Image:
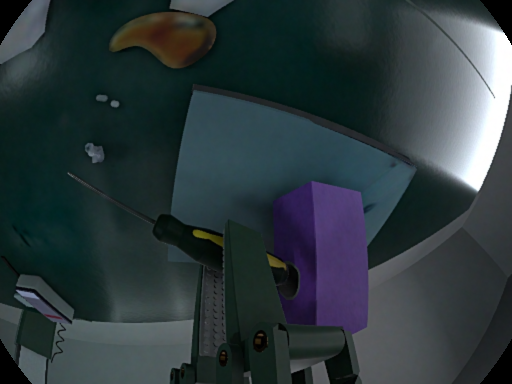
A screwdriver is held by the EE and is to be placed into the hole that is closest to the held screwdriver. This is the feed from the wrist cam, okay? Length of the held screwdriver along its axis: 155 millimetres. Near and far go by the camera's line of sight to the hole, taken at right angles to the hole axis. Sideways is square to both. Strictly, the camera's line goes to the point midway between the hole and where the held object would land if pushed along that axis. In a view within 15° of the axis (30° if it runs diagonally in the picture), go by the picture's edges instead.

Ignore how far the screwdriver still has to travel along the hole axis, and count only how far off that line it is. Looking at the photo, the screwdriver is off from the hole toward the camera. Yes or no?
Yes
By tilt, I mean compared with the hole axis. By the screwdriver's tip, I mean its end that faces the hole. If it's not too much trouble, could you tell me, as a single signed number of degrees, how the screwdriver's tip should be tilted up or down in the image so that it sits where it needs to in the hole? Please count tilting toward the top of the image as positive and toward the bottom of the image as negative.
+18°
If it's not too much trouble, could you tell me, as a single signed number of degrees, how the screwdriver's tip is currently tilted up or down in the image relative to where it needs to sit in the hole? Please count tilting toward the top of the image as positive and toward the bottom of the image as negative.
-18°
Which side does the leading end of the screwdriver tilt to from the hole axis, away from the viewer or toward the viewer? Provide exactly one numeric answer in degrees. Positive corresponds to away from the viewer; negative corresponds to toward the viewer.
8
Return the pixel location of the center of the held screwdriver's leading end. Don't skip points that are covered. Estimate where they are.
(283, 275)
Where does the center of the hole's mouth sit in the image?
(287, 280)
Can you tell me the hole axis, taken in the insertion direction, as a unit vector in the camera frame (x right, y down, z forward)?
[0.91, 0.13, 0.40]
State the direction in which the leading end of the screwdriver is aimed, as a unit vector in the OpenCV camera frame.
[0.81, 0.46, 0.36]
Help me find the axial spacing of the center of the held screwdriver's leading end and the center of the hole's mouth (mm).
7.6 mm
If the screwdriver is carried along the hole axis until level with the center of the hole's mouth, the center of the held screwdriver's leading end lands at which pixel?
(292, 274)
